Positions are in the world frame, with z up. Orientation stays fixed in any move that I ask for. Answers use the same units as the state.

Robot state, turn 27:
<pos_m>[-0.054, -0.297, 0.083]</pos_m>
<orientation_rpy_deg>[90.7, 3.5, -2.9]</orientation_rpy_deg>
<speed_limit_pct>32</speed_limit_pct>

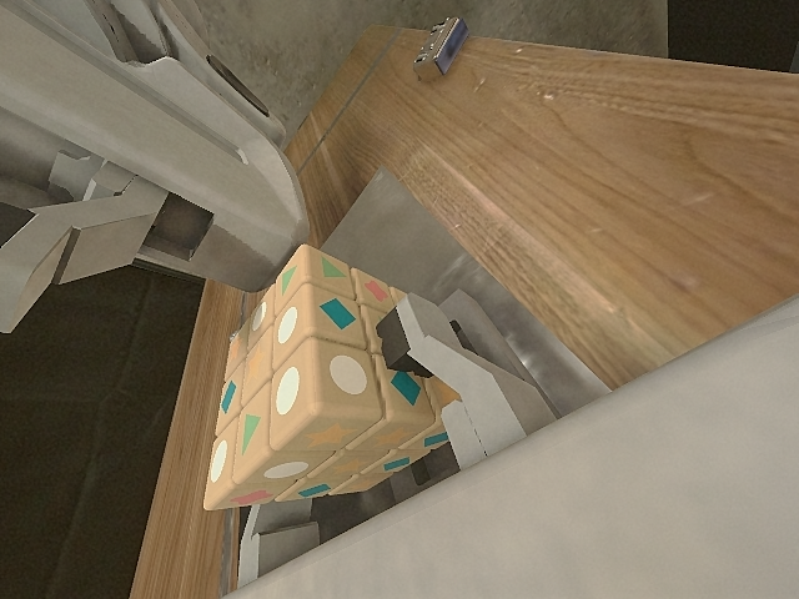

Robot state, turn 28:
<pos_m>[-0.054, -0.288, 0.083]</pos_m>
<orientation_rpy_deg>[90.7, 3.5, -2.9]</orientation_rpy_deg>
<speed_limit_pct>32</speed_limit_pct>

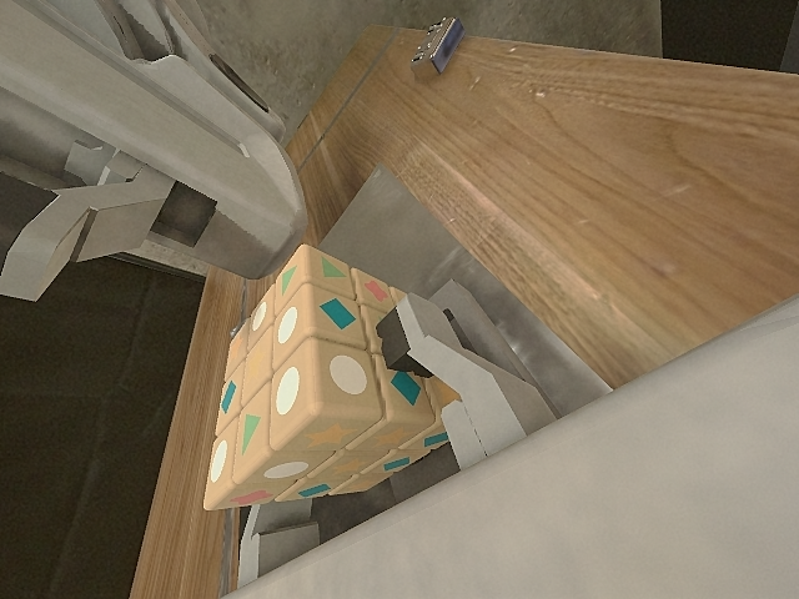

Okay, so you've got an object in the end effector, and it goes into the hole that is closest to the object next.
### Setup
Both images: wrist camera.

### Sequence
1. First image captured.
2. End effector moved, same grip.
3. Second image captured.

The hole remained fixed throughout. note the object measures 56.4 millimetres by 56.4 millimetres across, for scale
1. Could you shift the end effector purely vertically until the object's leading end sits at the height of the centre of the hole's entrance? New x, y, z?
[-0.054, -0.288, 0.048]
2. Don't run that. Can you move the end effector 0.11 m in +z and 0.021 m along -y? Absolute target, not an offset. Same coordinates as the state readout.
[-0.054, -0.309, 0.193]
